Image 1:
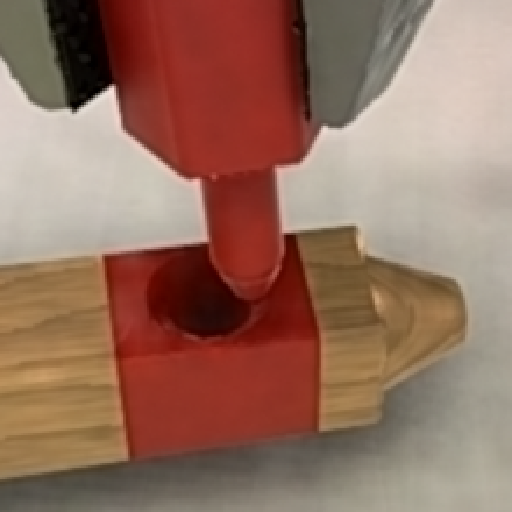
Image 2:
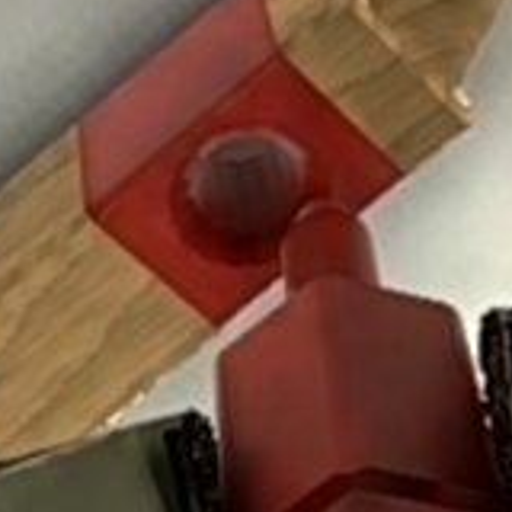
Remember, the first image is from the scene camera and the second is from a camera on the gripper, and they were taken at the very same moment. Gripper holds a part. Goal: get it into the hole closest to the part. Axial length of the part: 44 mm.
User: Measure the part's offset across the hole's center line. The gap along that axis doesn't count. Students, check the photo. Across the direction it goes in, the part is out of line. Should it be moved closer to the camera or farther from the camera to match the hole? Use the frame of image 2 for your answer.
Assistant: Closer
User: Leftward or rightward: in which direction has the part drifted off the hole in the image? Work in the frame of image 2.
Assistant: Rightward
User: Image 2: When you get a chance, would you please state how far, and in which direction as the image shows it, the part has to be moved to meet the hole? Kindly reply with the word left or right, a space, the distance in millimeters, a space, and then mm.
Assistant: left 5 mm
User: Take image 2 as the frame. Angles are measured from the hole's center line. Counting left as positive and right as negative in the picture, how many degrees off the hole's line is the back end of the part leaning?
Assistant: 4°
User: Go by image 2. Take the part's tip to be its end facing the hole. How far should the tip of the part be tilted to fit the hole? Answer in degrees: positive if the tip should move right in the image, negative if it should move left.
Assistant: -4°
